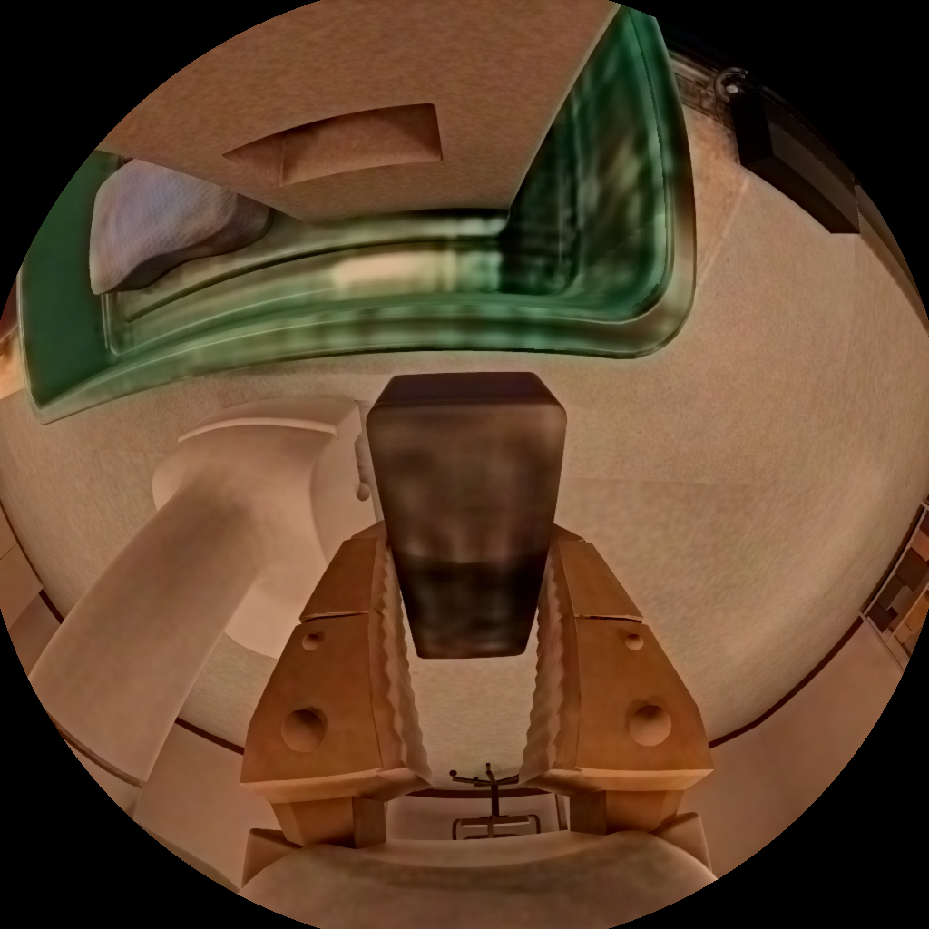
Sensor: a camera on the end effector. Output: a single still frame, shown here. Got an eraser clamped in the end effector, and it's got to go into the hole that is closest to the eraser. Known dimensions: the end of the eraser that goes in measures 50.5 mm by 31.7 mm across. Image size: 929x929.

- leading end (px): (465, 385)
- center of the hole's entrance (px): (338, 148)
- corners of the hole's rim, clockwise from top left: (220, 155), (435, 102), (443, 161), (280, 187)
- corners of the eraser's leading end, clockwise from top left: (389, 374), (537, 370), (566, 404), (365, 410)
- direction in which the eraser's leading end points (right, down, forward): [-0.02, -0.86, -0.51]
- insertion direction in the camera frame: [0.00, -0.90, -0.43]
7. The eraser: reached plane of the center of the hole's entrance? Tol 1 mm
no
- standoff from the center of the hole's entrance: 68.1 mm
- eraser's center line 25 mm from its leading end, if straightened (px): (465, 467)
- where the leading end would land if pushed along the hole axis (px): (464, 150)
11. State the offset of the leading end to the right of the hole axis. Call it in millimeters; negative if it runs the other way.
+32.6
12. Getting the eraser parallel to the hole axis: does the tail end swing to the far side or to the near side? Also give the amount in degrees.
4.4° to the near side
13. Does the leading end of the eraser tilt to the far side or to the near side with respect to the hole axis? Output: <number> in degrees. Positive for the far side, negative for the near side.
-4.4
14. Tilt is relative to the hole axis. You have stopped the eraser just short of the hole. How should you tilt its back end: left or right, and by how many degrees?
Left, 2.0°
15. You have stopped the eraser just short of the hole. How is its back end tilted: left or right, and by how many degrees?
Right, 2.0°
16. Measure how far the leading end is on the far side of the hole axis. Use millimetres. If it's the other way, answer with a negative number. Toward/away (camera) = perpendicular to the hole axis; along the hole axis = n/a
+3.1
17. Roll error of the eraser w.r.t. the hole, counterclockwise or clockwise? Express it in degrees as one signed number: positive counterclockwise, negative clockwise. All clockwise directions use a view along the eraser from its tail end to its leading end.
-0.9
